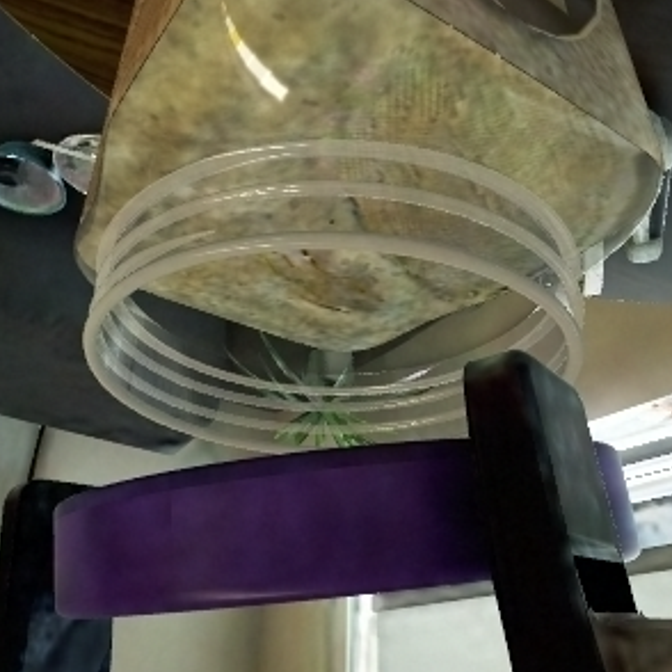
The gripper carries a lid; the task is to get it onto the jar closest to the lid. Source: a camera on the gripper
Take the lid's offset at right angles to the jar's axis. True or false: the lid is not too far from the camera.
False

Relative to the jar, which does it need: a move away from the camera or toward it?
toward

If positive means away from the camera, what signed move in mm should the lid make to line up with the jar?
-7.5 mm

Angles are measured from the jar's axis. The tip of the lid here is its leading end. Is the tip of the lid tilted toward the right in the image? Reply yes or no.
no

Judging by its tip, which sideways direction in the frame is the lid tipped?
Left

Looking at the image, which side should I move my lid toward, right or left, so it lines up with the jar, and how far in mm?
Left, 1.5 mm

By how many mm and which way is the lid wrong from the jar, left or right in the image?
1.5 mm right

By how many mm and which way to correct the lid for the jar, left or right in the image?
1.5 mm left

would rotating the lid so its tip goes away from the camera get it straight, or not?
yes
